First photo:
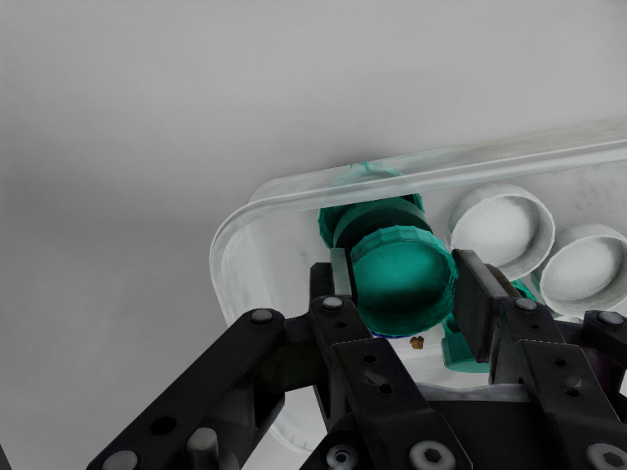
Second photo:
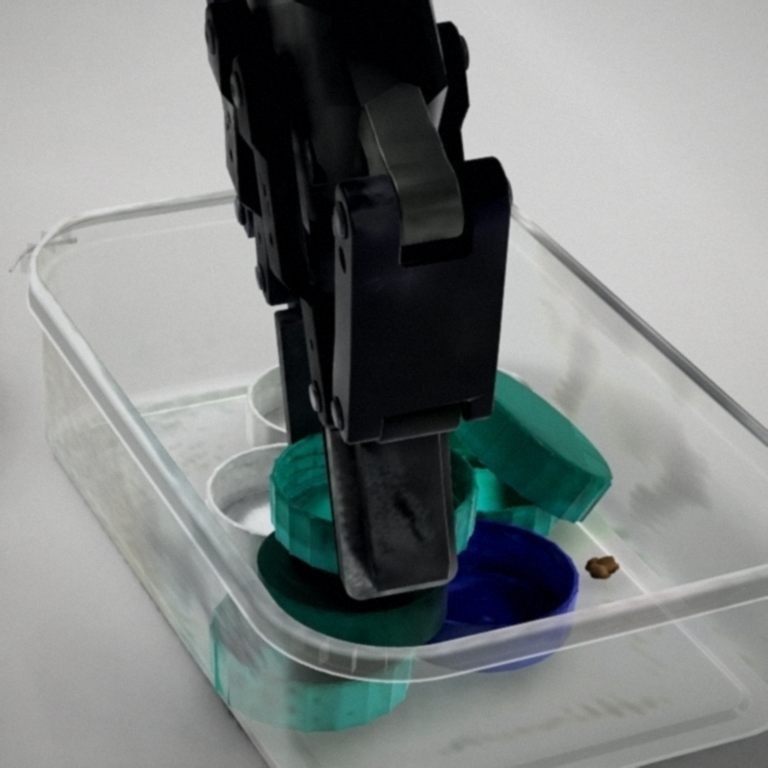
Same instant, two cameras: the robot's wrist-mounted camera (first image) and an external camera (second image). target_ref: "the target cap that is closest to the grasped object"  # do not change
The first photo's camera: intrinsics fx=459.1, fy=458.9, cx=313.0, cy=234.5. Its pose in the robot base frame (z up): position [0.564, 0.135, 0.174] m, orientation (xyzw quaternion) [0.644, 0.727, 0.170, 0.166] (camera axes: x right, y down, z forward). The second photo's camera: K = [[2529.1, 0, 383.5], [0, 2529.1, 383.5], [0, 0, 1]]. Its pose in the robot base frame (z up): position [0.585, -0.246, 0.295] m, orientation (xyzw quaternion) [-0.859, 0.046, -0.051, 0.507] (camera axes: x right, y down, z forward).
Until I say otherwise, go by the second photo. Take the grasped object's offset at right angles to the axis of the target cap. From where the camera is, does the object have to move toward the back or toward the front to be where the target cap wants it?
front

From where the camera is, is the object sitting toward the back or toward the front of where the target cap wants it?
back

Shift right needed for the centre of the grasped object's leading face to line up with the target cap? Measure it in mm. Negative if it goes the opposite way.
-4

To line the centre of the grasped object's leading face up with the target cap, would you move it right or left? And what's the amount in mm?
4 mm left

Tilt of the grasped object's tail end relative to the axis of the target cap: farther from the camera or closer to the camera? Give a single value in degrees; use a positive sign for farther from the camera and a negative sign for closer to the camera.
+1

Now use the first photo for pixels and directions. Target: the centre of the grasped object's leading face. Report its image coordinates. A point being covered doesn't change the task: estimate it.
[396, 272]

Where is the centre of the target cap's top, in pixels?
[385, 255]

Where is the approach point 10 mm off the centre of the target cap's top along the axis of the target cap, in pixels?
[388, 269]

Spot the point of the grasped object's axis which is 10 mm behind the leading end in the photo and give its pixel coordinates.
[401, 287]

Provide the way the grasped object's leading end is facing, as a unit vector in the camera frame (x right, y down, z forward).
[0.01, -0.47, 0.88]

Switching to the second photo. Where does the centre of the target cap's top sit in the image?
[352, 559]

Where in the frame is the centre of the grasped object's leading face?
[372, 528]

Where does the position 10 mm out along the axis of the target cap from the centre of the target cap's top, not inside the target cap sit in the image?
[354, 515]

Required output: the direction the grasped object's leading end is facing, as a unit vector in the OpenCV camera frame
[-0.05, 0.88, 0.47]

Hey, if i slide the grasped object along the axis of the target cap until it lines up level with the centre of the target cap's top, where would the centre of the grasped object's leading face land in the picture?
[371, 546]

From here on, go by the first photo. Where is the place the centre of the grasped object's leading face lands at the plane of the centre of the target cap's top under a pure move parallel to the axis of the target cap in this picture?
[395, 266]
